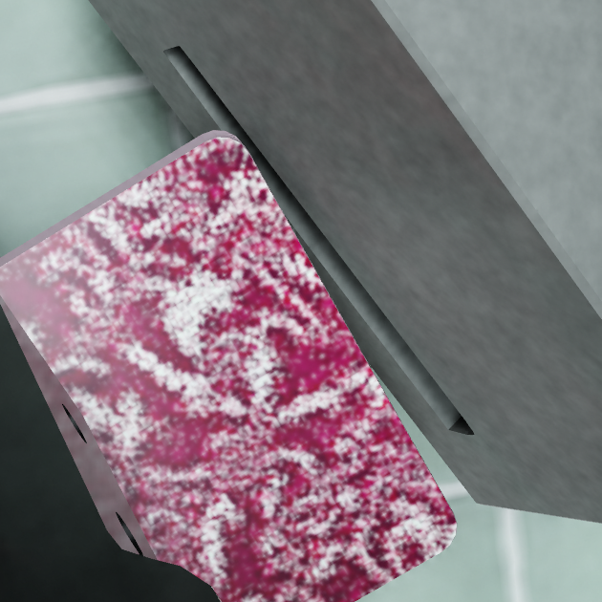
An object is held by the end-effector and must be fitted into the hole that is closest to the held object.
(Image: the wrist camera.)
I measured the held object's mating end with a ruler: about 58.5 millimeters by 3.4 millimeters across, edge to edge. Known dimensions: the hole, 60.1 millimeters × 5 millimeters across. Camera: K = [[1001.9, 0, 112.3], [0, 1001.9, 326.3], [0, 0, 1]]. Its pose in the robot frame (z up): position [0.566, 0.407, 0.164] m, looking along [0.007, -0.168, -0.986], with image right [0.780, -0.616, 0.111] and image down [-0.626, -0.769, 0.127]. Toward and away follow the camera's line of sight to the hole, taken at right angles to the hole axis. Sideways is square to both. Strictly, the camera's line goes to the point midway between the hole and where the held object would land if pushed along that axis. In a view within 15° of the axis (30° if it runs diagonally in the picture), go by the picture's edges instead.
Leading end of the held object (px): (352, 332)
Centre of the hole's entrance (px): (320, 247)
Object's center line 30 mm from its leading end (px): (137, 464)
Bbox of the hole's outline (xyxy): [163, 52, 473, 435]
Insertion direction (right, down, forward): [0.72, -0.64, 0.27]
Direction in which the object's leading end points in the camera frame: [0.85, -0.52, 0.00]
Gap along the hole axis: 4.9 mm
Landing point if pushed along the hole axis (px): (379, 306)
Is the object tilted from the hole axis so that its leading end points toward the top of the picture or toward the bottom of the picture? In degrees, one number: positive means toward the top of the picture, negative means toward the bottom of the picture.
-12
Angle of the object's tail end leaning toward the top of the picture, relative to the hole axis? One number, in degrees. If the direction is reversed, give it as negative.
12
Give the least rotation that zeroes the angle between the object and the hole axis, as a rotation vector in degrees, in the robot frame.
[2, 17, 7]
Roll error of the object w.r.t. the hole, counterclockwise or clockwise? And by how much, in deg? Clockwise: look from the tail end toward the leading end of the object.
Clockwise, 2°
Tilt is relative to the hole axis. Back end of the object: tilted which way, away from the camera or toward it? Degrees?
Away from the camera, 14°
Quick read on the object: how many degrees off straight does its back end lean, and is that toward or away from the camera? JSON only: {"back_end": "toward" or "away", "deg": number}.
{"back_end": "away", "deg": 14}
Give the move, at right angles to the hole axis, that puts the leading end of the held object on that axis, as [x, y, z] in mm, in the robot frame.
[-0.8, 9.5, -2.9]
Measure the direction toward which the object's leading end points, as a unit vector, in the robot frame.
[0.99, -0.12, 0.03]
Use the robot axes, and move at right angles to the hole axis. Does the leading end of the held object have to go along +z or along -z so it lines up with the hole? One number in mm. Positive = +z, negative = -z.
-2.9
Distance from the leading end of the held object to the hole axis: 9.9 mm
